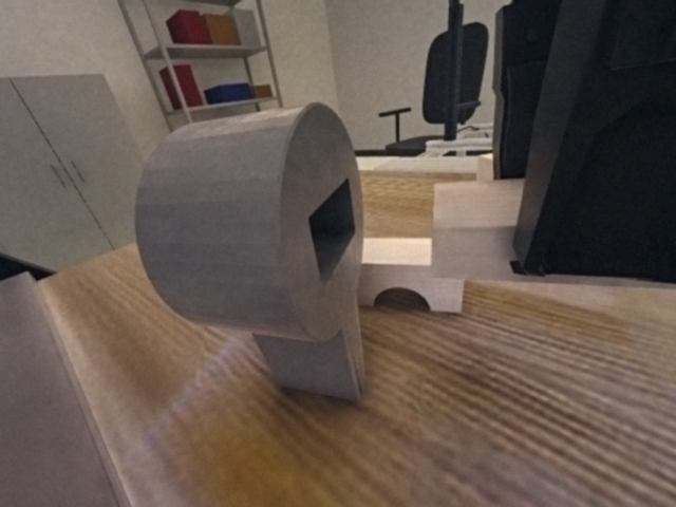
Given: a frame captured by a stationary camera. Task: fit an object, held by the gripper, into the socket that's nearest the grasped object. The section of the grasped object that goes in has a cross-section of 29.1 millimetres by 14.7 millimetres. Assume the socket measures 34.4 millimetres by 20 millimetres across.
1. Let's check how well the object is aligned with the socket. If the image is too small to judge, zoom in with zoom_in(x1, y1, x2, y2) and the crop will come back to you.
zoom_in(200, 60, 570, 430)
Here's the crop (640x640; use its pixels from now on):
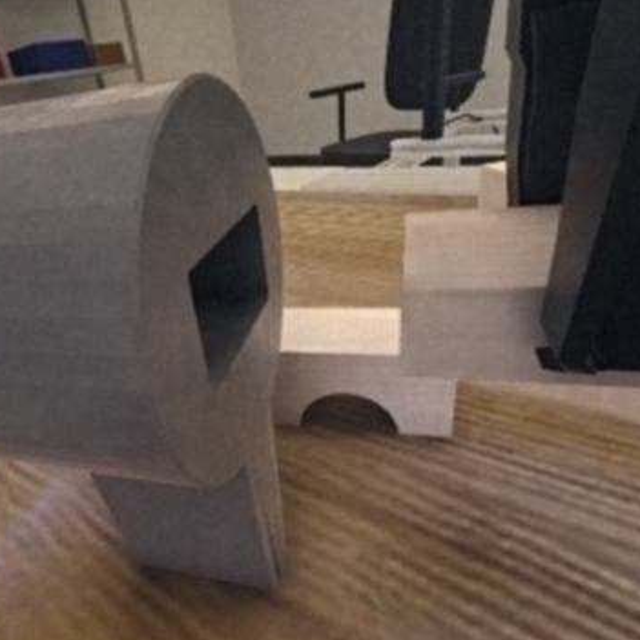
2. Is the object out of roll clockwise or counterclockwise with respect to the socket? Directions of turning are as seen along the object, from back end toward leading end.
counterclockwise
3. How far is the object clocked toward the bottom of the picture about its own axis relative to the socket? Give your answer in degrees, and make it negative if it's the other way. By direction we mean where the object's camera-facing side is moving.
+3
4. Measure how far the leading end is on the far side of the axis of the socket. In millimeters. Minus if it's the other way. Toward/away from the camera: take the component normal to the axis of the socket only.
+5.0
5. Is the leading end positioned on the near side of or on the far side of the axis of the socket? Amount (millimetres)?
far side, 5.0 mm
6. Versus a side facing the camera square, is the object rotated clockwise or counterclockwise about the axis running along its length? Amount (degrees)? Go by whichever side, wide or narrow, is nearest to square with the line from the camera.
counterclockwise, 27°
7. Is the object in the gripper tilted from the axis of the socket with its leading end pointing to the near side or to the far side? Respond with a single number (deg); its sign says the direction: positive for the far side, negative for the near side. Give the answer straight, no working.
0
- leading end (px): [402, 286]
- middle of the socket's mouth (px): [237, 288]
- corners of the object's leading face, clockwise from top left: [404, 212], [403, 286], [399, 378], [400, 287]
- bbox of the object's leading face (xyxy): [399, 212, 404, 378]
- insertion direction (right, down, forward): [-0.94, -0.02, 0.33]
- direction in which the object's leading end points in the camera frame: [-0.94, -0.02, 0.33]
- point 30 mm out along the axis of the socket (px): [427, 286]
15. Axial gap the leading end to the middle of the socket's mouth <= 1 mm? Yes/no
no
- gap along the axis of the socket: 26.4 mm
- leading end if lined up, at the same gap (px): [401, 287]
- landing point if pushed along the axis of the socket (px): [246, 288]
